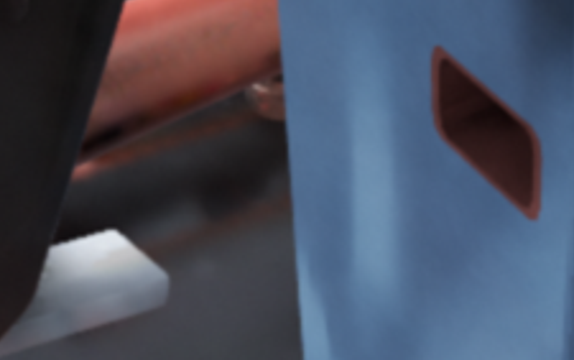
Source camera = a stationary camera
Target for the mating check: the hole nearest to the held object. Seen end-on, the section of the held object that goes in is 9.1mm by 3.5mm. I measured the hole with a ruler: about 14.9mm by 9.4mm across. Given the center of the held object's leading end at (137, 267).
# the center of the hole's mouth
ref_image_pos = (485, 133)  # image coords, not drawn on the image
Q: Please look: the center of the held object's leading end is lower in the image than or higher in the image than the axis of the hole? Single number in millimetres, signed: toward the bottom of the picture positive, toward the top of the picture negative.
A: -2.0
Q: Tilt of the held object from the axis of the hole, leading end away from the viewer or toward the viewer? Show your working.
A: If it were straight, the held object would be seen about 72° from end-on
It's seen about 56° from end-on
Its back end leans 72 - 56 = 16° toward the viewer, so its leading end points away from the viewer
Answer: Away
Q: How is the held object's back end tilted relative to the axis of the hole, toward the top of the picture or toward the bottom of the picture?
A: Up
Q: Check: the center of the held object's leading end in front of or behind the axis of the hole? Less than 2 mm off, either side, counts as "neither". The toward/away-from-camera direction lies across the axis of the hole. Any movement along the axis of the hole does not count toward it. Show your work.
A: Leading end at (137, 267), hole at (485, 133)
Gap along the axis ≈ 33.1 mm
Pushed straight in, it lands at (441, 129)
Its miss has a component of 38.8 px away from the viewer
Scale that way ≈ 4.78 px/mm
Offset = 38.8 / 4.78 = 8.1 mm
Answer: Behind
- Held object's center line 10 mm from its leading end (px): (47, 294)
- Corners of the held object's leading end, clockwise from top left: (110, 226), (170, 276), (165, 309), (105, 258)
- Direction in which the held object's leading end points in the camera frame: [0.76, -0.29, 0.58]
